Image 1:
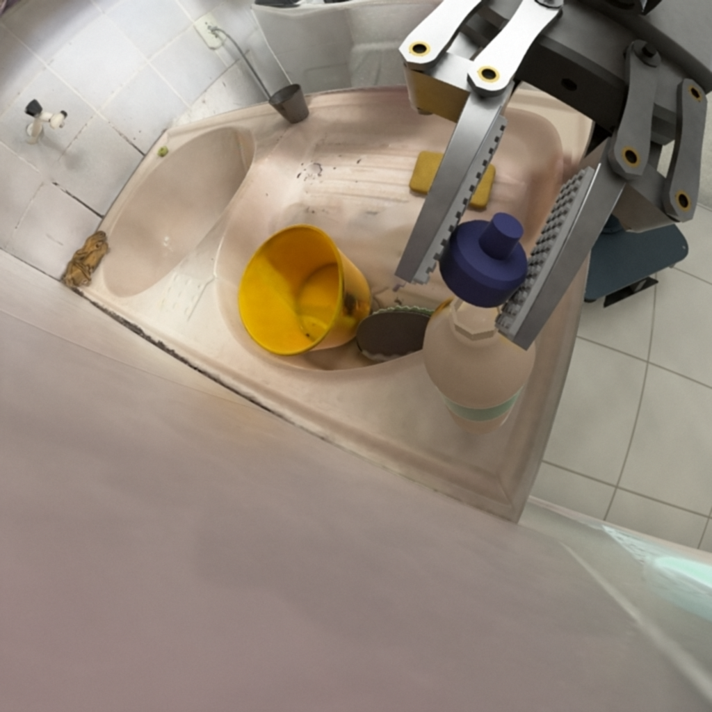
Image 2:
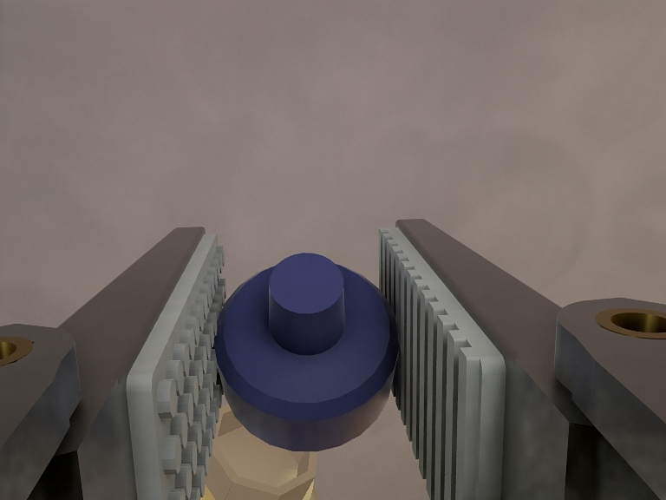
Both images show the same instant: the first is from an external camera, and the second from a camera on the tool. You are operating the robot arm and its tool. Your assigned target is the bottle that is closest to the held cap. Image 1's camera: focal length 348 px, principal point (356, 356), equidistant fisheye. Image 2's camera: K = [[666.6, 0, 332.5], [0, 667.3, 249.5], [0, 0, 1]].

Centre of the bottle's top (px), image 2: (265, 442)

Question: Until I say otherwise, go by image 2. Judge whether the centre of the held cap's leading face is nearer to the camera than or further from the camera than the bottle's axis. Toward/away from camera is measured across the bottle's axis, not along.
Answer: Nearer

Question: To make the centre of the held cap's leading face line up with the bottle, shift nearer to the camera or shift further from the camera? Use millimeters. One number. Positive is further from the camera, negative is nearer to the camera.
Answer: +2.3
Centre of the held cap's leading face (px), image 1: (477, 272)
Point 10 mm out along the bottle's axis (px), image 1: (476, 295)
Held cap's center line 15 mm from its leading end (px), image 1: (497, 241)
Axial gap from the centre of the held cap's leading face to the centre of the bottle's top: 20.3 mm

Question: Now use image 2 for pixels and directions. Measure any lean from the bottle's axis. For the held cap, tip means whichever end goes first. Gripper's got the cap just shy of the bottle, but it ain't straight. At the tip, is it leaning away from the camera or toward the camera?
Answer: Away
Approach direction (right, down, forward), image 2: [-0.35, 0.78, 0.52]
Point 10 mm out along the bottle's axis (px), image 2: (284, 402)
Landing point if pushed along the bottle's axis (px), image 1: (479, 302)
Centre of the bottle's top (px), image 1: (476, 308)
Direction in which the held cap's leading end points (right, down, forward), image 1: [-0.10, 0.38, 0.92]

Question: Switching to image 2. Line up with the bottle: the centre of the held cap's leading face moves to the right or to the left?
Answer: Left

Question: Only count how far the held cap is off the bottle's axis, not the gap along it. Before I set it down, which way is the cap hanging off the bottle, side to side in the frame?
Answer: Right
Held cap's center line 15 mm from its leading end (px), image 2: (306, 313)
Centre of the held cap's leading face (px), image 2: (307, 369)
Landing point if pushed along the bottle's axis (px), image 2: (266, 454)

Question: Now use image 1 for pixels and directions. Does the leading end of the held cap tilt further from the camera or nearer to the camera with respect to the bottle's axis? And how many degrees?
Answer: Nearer, 6 deg

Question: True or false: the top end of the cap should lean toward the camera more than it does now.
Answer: True
